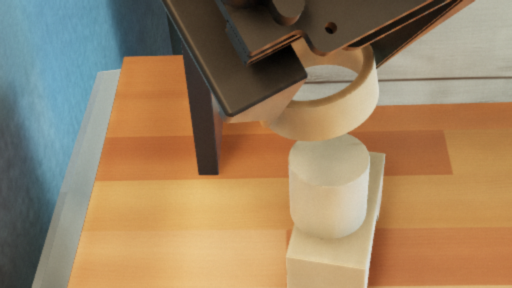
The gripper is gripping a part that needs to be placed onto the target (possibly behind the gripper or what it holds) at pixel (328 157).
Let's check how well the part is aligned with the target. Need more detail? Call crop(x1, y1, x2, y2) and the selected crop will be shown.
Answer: crop(230, 50, 420, 240)
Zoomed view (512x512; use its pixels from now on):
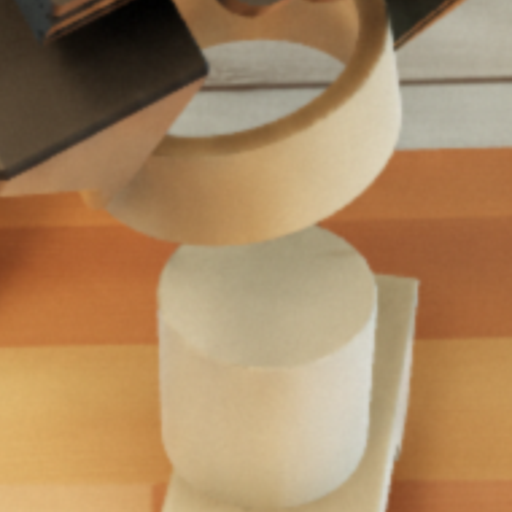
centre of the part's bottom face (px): (238, 129)
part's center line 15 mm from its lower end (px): (219, 38)
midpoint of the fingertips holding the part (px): (216, 86)
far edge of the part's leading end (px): (239, 24)
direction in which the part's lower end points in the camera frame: [0.21, 0.68, 0.70]
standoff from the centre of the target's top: 25.6 mm
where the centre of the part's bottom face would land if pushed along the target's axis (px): (237, 277)
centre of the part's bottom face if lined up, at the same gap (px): (269, 140)
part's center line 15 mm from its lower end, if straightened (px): (238, 33)

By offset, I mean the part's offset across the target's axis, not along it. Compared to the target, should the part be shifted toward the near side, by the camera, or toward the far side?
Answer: Toward the near side, 2.1 mm.

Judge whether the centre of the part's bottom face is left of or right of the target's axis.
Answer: left

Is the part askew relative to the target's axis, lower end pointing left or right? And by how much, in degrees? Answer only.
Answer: right, 9°

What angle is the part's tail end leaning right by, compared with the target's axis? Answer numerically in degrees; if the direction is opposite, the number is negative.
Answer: -9

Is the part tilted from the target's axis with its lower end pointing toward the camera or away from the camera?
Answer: away

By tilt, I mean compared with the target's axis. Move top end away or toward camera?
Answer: away
